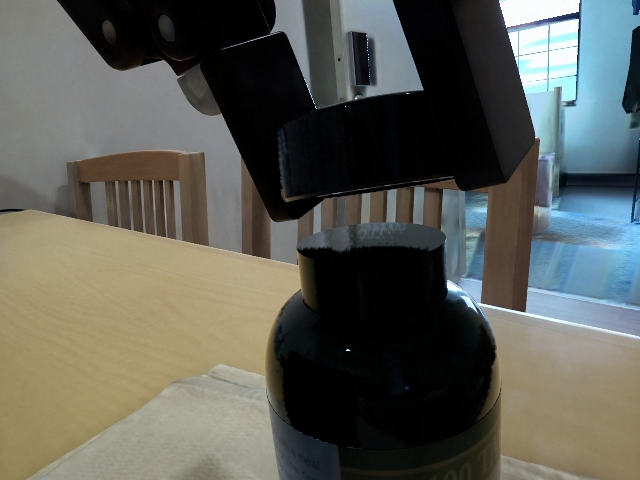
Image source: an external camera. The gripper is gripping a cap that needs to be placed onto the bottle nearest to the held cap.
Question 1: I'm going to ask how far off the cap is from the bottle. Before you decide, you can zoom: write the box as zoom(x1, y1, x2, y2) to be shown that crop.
zoom(180, 30, 500, 350)
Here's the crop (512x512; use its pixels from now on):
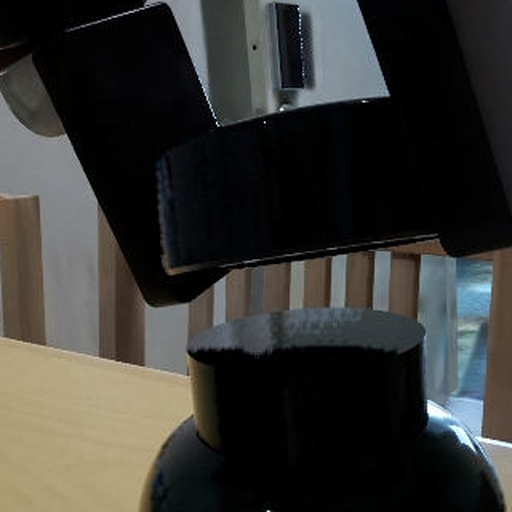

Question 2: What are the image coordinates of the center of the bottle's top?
(303,335)

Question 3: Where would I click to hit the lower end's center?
(323,254)

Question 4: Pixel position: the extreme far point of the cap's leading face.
(322,257)

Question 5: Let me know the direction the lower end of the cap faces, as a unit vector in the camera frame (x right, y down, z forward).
[0.14, 0.99, 0.07]

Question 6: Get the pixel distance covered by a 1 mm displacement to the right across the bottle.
7.8

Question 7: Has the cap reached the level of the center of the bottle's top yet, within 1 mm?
No

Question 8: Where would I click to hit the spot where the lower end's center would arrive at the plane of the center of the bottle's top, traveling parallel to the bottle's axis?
(328,334)

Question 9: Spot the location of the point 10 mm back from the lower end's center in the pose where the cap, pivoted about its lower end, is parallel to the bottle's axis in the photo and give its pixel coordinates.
(317,172)

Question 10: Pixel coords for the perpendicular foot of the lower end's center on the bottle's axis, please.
(297,255)

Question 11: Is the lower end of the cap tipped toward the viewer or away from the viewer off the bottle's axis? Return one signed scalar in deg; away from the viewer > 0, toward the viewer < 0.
-10

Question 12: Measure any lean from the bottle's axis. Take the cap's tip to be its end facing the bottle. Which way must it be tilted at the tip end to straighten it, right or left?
left

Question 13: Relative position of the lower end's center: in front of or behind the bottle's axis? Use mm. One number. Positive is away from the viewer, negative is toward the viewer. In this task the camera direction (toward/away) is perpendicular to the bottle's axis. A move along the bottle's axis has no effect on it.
-1
